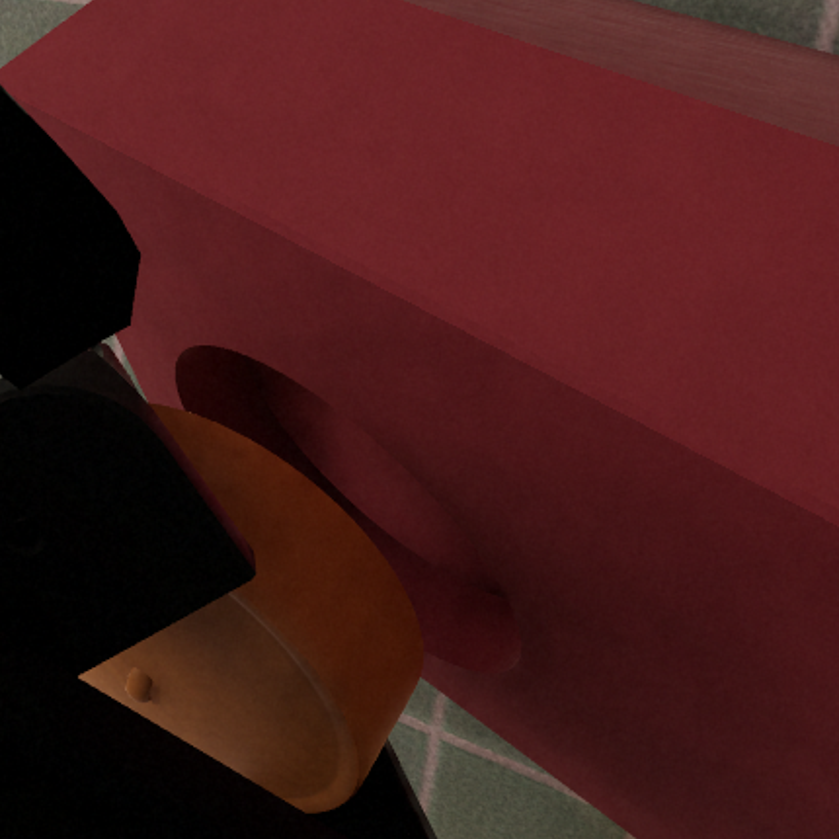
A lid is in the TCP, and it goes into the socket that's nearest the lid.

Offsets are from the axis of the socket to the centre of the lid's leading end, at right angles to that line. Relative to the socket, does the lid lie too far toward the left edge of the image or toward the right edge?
It lies too far toward the left edge.
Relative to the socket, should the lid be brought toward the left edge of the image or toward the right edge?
It should be brought toward the right edge.
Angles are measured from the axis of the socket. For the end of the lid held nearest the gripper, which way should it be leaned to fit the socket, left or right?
left
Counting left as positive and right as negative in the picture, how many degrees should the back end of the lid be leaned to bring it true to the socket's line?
6°
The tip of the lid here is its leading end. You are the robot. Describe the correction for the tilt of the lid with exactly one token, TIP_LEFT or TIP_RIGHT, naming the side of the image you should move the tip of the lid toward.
TIP_RIGHT
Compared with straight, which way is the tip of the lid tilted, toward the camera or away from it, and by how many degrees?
Away from the camera, 16°
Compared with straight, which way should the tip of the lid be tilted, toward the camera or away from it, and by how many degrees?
Toward the camera, 16°
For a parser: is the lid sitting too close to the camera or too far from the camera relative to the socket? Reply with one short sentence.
It is too close to the camera.
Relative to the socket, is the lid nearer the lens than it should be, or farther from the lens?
Nearer
